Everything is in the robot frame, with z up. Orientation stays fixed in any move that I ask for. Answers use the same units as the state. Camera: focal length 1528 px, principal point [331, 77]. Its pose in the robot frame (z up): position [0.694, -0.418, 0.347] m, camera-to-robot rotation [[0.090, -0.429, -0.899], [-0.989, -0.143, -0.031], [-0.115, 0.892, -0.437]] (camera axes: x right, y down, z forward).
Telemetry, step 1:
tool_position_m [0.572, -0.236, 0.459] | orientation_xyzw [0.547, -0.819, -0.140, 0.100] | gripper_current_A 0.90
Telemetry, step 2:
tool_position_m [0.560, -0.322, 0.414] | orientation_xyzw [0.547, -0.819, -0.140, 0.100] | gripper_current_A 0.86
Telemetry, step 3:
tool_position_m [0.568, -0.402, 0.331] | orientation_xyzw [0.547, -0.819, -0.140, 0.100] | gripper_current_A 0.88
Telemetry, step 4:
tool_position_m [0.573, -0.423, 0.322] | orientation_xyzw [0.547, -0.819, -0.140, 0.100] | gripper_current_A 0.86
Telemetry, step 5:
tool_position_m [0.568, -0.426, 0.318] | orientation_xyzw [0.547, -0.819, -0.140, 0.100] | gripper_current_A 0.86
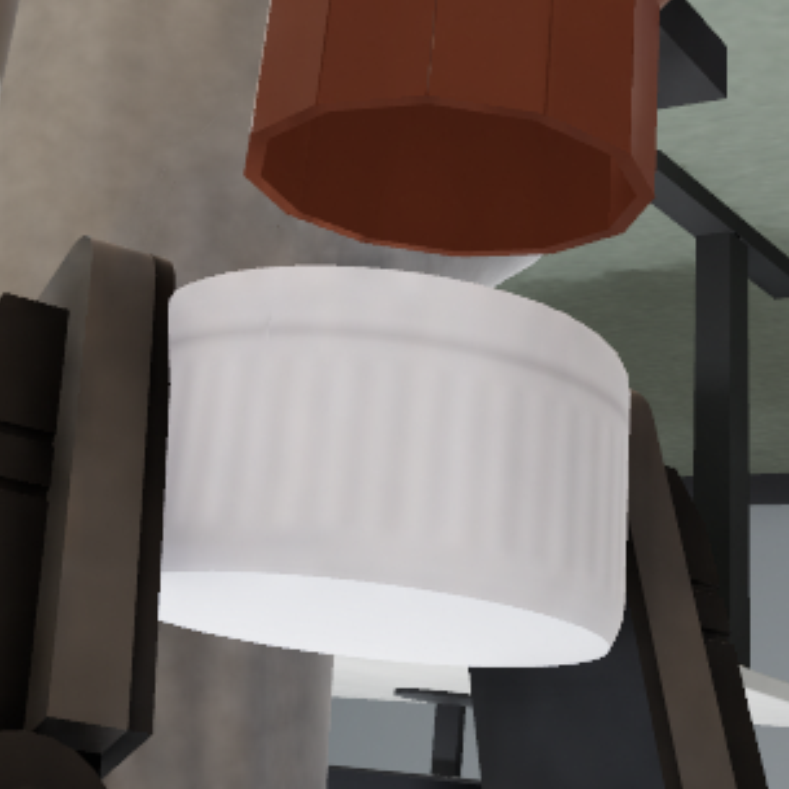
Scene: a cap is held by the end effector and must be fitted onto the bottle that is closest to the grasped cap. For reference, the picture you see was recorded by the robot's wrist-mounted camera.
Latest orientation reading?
[0.547, -0.819, -0.140, 0.100]
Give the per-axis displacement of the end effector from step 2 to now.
[0.008, -0.104, -0.096]
